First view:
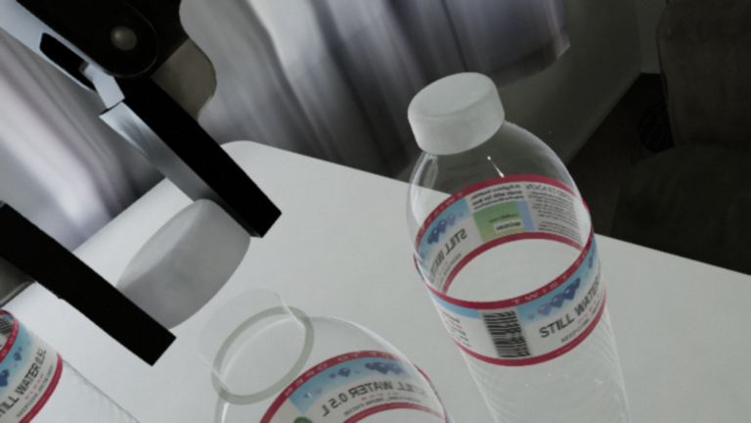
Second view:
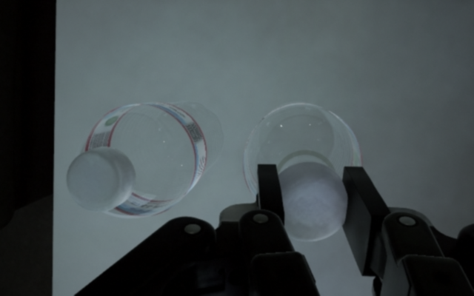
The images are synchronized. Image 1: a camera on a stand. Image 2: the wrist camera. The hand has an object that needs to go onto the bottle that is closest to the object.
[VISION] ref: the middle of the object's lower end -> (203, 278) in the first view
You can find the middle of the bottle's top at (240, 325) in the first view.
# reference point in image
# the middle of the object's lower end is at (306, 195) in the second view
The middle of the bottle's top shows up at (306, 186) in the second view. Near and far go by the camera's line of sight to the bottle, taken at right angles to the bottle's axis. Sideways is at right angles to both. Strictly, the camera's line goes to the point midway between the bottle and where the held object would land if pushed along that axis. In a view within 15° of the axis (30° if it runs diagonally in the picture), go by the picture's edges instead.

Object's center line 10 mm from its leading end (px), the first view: (168, 247)
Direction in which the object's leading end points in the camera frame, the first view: [0.61, 0.68, 0.41]
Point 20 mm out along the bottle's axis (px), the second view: (308, 198)
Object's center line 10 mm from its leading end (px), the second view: (310, 208)
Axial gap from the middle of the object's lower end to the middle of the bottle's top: 17 mm
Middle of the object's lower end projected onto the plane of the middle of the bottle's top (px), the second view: (305, 185)
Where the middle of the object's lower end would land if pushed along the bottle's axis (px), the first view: (242, 324)
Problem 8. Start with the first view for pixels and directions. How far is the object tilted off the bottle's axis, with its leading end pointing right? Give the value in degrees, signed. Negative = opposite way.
8.4
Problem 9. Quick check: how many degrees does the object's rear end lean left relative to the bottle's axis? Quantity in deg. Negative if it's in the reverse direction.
8.4
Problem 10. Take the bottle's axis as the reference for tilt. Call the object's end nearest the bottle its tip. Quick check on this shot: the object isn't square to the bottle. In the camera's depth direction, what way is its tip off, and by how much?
Toward the camera, 14.6°
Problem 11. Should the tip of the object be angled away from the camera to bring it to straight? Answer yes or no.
yes
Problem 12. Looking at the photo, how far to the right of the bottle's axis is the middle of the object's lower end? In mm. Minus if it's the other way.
1
